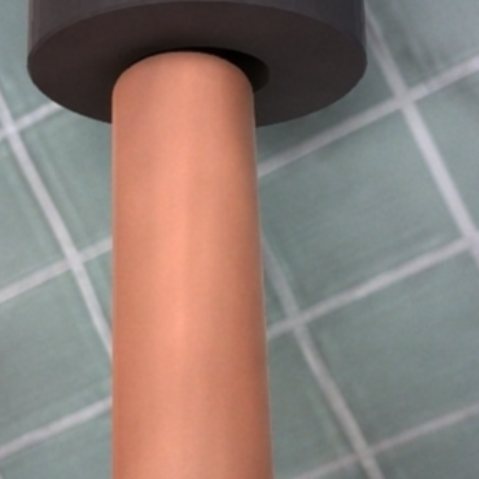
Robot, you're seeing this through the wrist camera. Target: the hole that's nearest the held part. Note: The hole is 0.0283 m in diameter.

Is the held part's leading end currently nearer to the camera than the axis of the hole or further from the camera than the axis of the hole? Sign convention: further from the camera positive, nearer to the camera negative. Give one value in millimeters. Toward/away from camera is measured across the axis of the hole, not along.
-4.5

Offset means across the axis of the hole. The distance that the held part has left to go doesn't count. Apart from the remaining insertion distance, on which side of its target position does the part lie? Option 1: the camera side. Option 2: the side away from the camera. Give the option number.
1

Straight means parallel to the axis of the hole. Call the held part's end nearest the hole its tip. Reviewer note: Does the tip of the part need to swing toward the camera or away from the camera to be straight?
The tip needs to swing 9° toward the camera.

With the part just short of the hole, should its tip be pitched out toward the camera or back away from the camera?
Out toward the camera

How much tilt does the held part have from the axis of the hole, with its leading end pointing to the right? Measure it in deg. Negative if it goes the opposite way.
-1
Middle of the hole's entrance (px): (197, 77)
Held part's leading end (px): (182, 82)
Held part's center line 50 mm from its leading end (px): (189, 336)
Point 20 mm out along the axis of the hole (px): (198, 176)
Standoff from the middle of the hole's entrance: 2.8 mm
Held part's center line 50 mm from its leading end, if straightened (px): (184, 345)
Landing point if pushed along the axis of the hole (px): (182, 68)
